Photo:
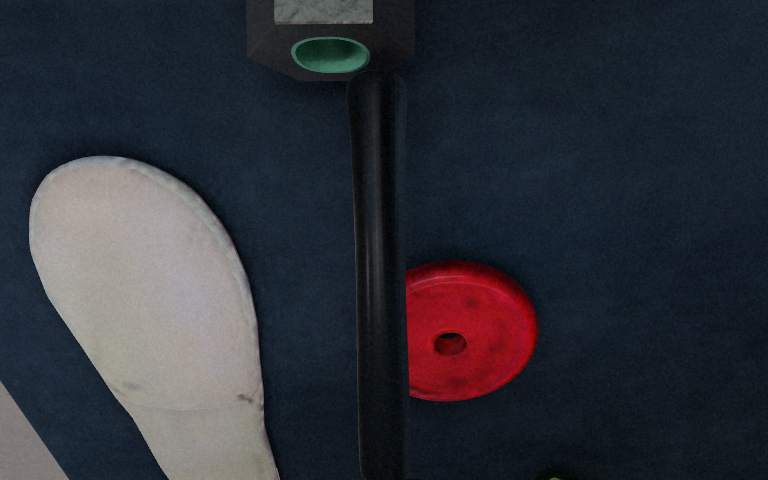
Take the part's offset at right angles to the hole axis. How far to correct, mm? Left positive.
14 mm
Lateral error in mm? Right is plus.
14 mm
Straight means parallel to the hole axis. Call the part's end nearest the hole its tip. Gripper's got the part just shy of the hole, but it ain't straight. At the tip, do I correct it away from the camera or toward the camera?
Away
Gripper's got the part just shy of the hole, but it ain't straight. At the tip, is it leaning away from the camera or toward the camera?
Toward
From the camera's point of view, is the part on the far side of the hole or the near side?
The far side
